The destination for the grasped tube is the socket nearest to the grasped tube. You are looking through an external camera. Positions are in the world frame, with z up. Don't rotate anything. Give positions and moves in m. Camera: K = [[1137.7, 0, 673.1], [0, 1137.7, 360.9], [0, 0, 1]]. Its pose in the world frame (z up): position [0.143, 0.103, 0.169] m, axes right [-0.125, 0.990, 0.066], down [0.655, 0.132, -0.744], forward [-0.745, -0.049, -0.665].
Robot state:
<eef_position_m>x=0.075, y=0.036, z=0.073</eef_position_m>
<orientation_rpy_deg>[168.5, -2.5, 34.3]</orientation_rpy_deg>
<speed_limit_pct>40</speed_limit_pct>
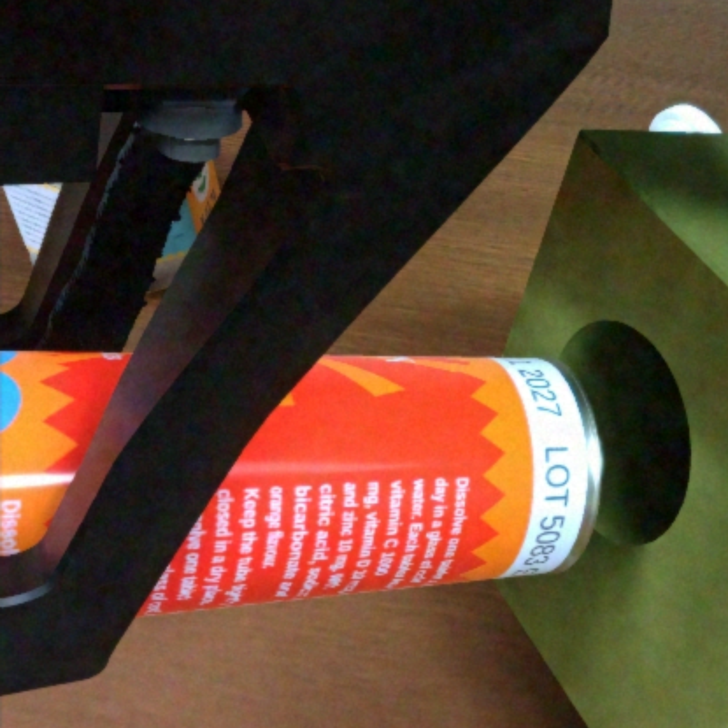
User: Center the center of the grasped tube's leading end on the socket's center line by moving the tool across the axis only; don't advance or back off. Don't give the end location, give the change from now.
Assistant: x=0.002, y=0.004, z=0.007
